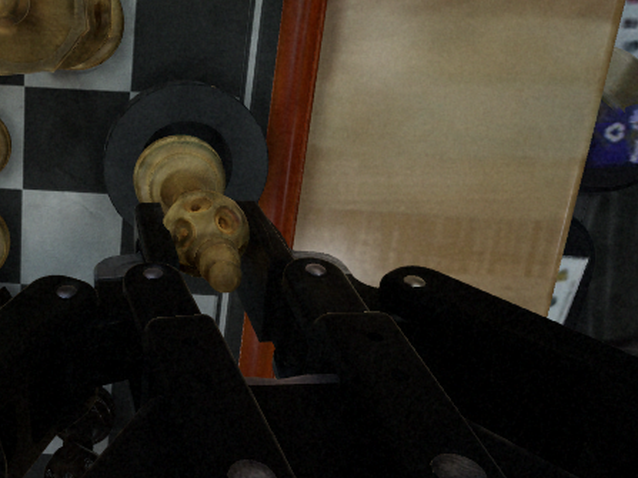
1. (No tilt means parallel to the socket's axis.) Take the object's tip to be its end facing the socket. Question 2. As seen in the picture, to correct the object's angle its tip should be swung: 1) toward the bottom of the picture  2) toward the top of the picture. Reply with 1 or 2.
1
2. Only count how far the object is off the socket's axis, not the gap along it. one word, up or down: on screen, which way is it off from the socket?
up
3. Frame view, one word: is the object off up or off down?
up
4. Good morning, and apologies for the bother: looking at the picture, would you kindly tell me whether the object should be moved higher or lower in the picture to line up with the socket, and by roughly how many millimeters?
Lower, by 1.3 mm
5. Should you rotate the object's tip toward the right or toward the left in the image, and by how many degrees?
Toward the right, 4°
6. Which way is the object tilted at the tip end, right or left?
Left
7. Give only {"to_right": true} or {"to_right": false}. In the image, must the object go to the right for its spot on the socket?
{"to_right": true}
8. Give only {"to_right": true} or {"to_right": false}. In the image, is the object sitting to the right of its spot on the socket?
{"to_right": false}
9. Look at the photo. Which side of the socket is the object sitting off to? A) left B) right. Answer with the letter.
A
